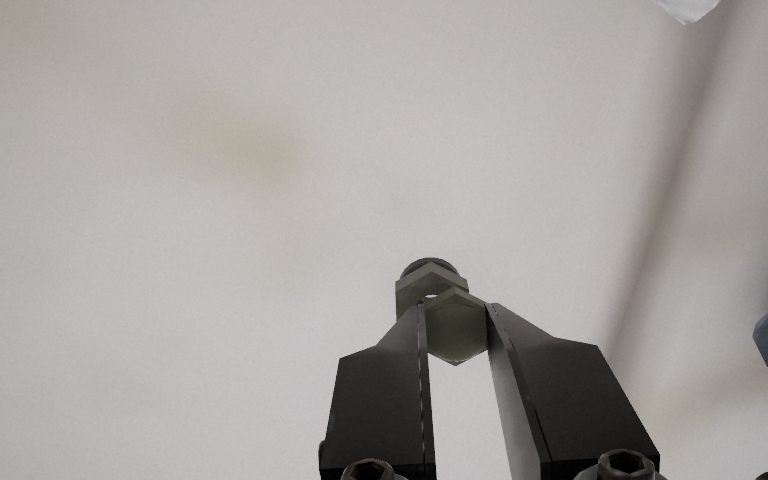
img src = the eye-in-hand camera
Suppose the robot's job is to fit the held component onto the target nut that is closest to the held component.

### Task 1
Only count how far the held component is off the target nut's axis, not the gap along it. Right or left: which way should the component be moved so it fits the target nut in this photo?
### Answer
left

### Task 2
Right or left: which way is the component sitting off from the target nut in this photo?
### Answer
right

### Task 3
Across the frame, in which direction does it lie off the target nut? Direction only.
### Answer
right

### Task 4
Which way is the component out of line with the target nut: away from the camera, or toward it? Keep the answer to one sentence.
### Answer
It is out of line away from the camera.
